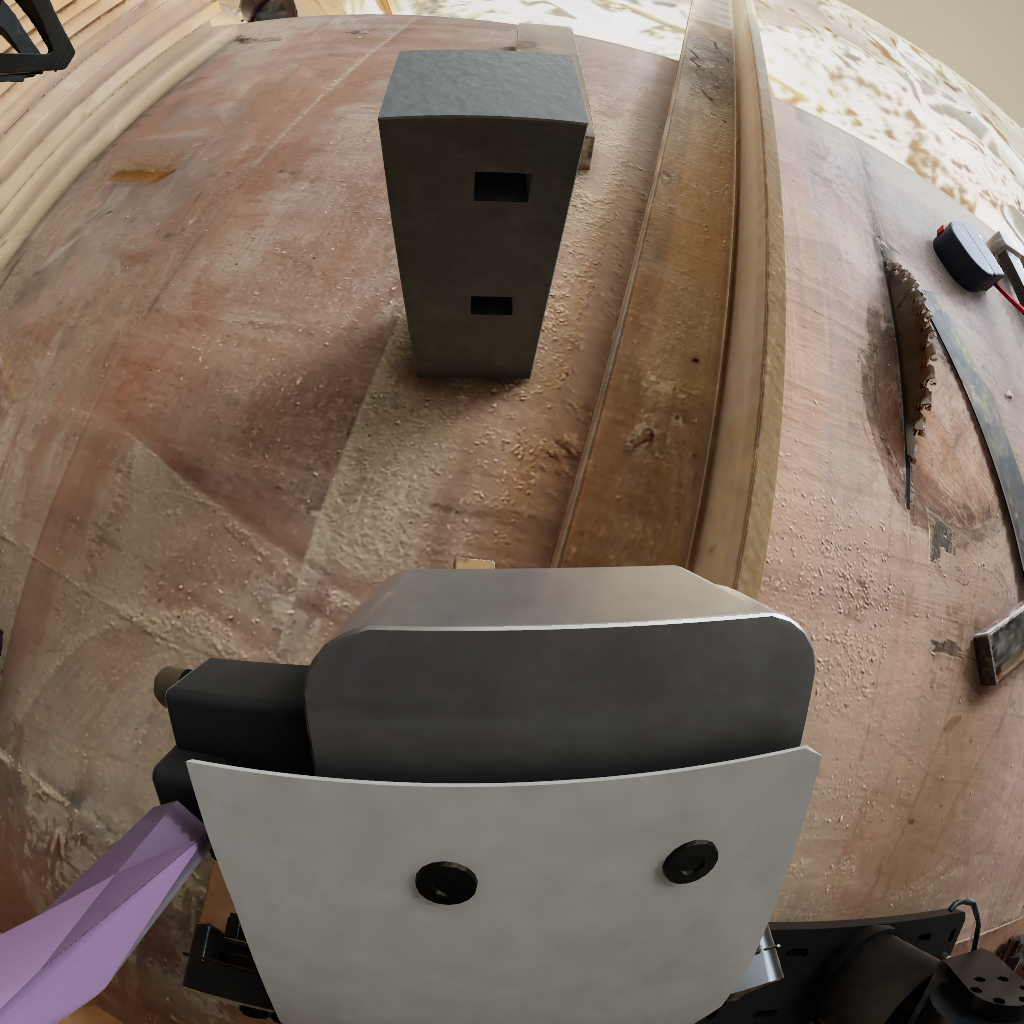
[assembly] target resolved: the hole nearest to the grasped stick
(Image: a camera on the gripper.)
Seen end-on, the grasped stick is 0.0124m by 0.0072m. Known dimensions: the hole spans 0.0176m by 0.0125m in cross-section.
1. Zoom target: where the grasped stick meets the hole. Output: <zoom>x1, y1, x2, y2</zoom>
<zoom>210, 160, 640, 590</zoom>
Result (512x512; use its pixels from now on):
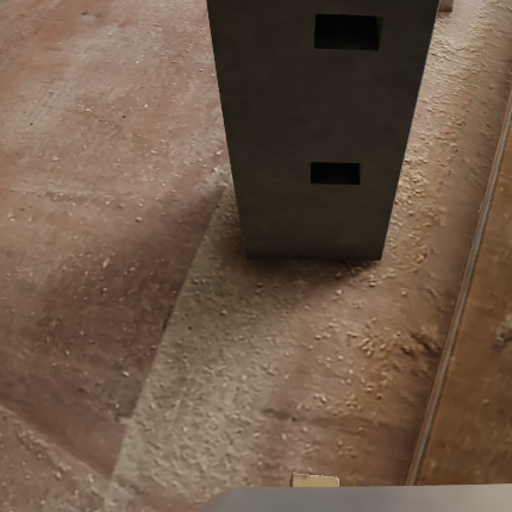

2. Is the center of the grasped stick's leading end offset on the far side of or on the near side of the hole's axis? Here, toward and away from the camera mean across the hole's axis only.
near side

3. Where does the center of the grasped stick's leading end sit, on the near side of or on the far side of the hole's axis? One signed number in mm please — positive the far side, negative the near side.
-11.3

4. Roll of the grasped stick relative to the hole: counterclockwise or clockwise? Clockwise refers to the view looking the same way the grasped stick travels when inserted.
clockwise
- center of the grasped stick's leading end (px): (313, 476)
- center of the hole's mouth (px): (336, 173)
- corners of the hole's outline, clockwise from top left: (310, 162), (362, 163), (360, 184), (310, 183)
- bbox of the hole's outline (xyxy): [310, 162, 362, 184]
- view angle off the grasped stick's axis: 79°
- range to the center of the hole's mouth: 21.8 cm
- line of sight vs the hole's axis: 52°
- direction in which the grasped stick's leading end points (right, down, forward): [-0.02, -0.96, 0.28]
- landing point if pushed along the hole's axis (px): (316, 153)
